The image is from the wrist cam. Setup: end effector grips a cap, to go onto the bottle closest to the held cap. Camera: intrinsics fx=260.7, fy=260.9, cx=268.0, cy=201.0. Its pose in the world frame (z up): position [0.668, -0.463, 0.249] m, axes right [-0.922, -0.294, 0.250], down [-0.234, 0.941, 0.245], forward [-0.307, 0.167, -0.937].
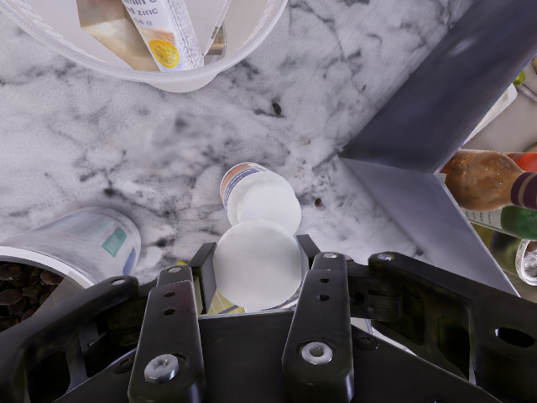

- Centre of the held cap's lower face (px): [258, 260]
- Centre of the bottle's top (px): [271, 217]
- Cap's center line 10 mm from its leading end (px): [257, 269]
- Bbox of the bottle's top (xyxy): [240, 186, 301, 246]
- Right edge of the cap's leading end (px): [301, 259]
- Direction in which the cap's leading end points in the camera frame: [-0.02, -0.25, 0.97]
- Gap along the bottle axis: 29.4 mm
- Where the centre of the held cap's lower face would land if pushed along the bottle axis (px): [248, 239]
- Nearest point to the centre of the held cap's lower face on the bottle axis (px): [286, 233]

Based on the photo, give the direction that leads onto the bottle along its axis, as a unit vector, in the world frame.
[0.00, 0.00, -1.00]

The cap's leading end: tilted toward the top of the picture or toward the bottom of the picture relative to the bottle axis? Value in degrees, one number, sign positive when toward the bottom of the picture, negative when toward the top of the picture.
0.0

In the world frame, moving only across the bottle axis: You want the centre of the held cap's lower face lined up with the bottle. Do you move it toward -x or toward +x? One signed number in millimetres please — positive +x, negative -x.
-10.8

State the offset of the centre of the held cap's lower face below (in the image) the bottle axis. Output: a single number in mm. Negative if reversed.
13.5

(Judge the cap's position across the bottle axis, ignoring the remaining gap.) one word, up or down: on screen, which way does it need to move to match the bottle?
up

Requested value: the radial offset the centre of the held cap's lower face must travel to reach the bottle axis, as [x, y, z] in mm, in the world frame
[-10.8, -17.7, 0.0]
